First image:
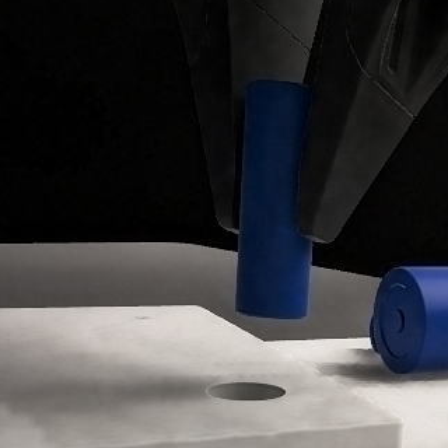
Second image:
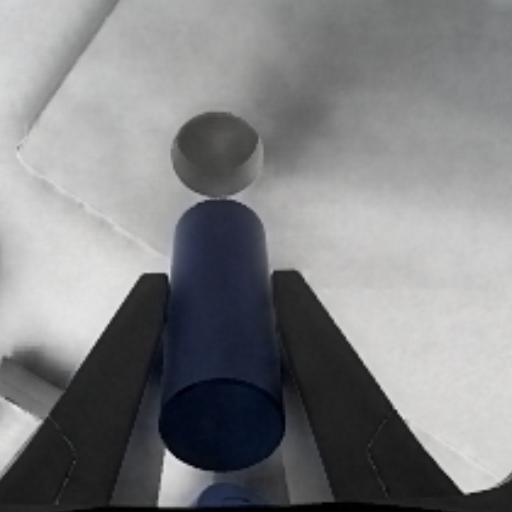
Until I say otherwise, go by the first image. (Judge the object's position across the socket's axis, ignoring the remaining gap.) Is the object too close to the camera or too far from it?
Too far
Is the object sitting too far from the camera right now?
Yes
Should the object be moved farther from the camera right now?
No
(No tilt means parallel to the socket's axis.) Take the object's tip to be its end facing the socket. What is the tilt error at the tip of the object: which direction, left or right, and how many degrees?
Left, 2.0°
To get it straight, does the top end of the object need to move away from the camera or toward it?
Toward
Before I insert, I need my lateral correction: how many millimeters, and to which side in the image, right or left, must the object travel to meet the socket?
5.1 mm, left
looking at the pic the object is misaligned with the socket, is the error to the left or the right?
to the right
